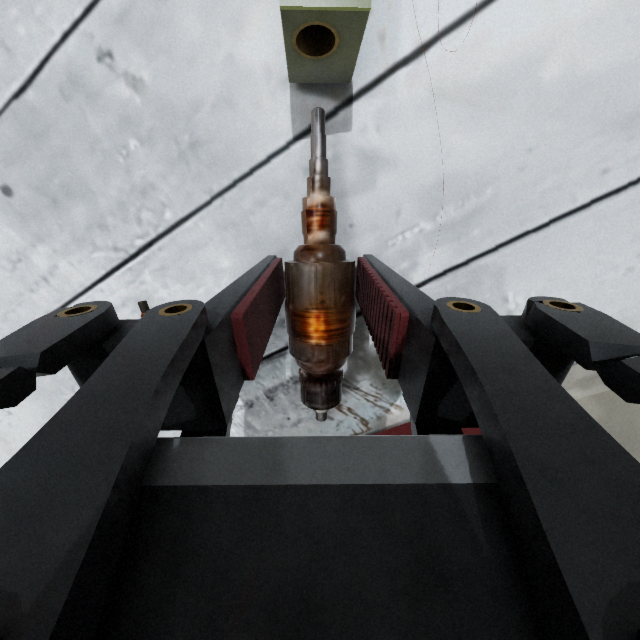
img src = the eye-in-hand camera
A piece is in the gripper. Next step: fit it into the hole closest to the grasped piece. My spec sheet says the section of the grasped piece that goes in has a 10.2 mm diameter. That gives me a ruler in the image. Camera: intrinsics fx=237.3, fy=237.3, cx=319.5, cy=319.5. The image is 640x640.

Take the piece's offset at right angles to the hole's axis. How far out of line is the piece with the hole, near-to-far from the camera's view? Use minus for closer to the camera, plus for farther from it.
+7 mm

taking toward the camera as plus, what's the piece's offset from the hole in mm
-7 mm

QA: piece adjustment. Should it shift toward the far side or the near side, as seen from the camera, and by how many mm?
Near side, 7 mm
